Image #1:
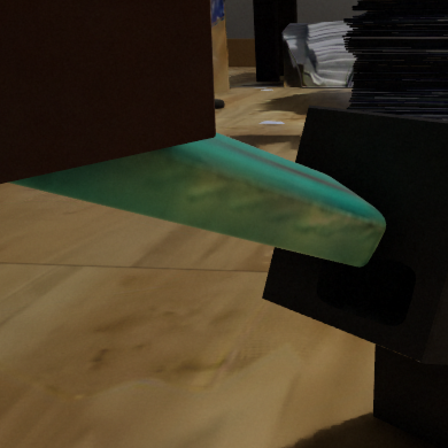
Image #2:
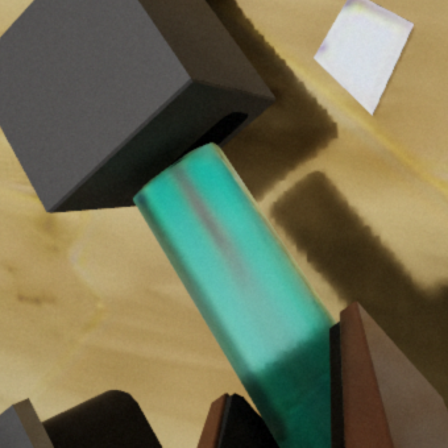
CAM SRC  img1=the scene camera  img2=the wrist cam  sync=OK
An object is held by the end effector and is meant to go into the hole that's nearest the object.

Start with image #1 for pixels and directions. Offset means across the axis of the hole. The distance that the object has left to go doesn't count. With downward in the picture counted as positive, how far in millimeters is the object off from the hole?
-10.8 mm
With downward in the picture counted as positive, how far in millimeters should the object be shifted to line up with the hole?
+10.8 mm
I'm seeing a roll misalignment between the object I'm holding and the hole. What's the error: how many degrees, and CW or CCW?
17.0° CW
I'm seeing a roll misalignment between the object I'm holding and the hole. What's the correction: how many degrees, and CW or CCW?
17.0° CCW
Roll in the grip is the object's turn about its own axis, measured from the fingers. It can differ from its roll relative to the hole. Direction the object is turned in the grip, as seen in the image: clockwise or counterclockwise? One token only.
clockwise
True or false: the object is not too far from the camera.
False
